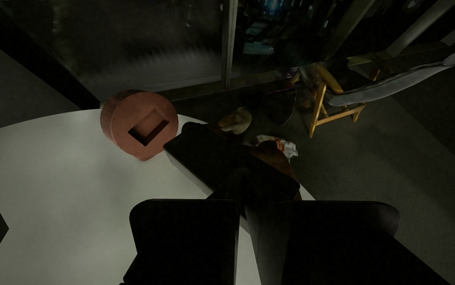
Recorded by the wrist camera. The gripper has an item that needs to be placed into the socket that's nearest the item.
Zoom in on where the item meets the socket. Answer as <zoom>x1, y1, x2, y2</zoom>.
<zoom>110, 50, 260, 200</zoom>
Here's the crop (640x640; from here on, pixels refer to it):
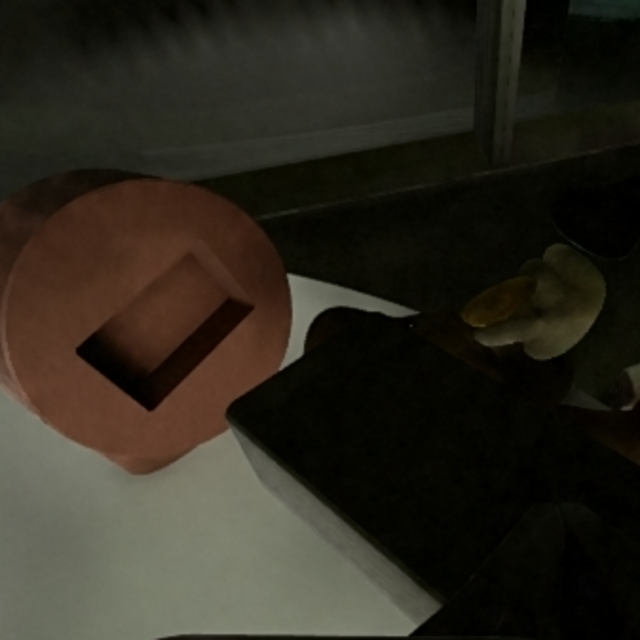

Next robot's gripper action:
Swing the item's back end 10.0 degrees up in the image and 5.1 degrees towards the camera, pivoting on its leading end. Roll it 12.5 degrees counterclockwise, as seen from its back end. Shift the item 1.7 mm up in the image and 5.2 mm towards the camera. Then slide it straight in.

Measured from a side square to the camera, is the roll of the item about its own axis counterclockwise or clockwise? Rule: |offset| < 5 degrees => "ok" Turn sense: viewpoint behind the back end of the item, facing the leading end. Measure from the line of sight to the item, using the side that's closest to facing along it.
Clockwise
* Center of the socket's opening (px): (175, 326)
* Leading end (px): (316, 392)
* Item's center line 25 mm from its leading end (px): (377, 437)
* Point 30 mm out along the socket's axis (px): (229, 349)
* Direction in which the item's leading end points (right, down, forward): [-0.77, -0.47, 0.44]
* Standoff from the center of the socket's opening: 65.3 mm
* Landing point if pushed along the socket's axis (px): (187, 336)
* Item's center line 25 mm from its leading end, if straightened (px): (380, 420)
